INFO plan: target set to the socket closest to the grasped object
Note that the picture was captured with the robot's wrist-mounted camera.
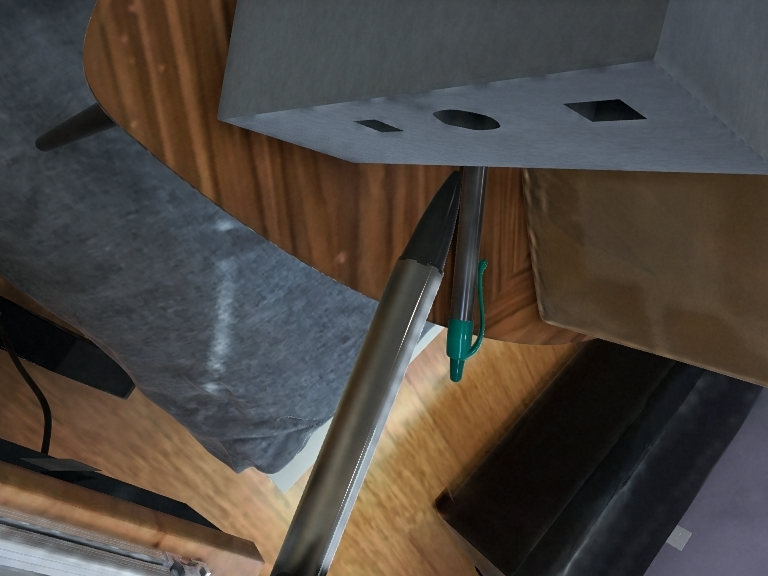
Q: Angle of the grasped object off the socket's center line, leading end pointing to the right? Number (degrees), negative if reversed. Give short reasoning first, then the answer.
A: Leading end at (457, 172)
50 mm back along its center line: (355, 433)
If it were straight, that would be at (400, 430)
The difference has a component of 41.0 px to the left
At about 5.48 px/mm, that's 41.0 / 5.48 = 7.5 mm
Its rear end leans asin(7.5 / 50) = 9° that way, so its leading end points to the right
Final answer: 9
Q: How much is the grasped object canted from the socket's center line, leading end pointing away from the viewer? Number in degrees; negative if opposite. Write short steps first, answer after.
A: If it were straight, the grasped object would be seen about 81° from end-on
It's seen about 69° from end-on
Its rear end leans 81 - 69 = 12° toward the viewer, so its leading end points away from the viewer
Final answer: 12
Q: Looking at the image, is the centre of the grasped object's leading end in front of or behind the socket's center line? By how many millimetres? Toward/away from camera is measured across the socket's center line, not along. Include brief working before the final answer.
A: Leading end at (457, 172), socket at (466, 120)
Gap along the axis ≈ 8.7 mm
Pushed straight in, it lands at (468, 124)
Its miss has a component of 3.3 px away from the viewer
Scale that way ≈ 1.42 px/mm
Offset = 3.3 / 1.42 = 2.3 mm
Final answer: 2.3 mm behind
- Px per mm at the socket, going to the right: 5.7
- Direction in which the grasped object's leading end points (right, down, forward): [0.37, -0.92, 0.10]
